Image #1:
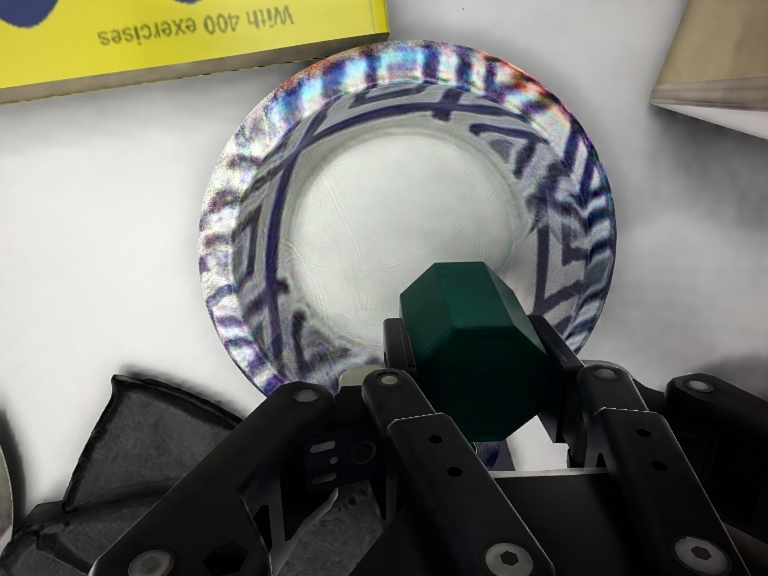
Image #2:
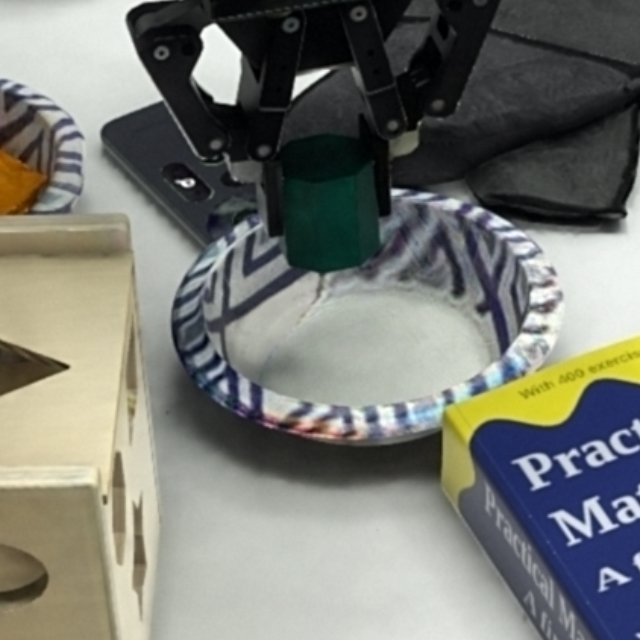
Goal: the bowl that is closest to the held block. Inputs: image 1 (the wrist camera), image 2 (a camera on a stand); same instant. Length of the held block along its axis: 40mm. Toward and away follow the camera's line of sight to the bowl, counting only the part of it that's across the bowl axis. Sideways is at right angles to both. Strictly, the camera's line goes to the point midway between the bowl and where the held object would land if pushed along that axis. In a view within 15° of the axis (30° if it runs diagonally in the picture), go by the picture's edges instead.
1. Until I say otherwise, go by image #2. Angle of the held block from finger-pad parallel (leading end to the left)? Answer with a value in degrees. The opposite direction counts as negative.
-1
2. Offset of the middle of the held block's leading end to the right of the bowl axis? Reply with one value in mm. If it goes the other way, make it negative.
-13.0
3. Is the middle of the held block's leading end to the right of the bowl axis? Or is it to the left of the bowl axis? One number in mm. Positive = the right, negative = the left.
-13.0
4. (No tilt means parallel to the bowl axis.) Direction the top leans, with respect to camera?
Away from the camera.
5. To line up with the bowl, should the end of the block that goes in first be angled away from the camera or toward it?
away
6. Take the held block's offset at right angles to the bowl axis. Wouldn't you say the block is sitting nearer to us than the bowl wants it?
No
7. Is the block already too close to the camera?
No
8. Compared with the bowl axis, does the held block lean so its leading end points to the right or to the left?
right
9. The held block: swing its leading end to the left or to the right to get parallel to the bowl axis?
left
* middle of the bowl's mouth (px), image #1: (413, 271)
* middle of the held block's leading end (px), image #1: (455, 313)
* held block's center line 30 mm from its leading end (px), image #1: (473, 366)
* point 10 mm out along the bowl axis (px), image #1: (416, 279)
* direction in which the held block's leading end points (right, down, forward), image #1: [-0.05, -0.45, 0.89]
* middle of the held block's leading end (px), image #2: (329, 247)
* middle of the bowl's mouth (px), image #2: (366, 299)
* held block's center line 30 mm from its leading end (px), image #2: (323, 180)
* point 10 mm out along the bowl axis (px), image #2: (365, 279)
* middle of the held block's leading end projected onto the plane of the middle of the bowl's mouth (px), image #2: (332, 292)
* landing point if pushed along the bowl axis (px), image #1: (444, 291)
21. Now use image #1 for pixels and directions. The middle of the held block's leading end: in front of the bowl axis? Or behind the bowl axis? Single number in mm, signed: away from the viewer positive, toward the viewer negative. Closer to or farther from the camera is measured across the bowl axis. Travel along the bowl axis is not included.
11.9
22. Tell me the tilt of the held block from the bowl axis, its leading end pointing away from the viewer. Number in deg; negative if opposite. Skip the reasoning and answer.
-8
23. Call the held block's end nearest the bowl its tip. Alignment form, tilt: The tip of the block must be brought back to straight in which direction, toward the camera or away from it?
The tip must be brought back 8° away from the camera.
